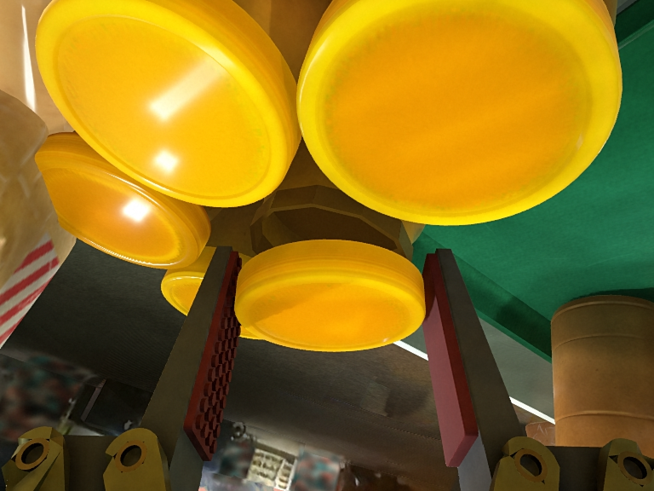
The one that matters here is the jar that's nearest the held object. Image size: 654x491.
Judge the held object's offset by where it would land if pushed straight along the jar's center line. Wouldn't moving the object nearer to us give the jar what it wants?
Yes

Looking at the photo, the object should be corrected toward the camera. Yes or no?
Yes

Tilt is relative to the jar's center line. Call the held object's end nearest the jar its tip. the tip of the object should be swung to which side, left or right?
right

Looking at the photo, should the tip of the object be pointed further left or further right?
It should be pointed further right.

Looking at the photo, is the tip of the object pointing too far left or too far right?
It's pointing too far left.

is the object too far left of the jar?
no
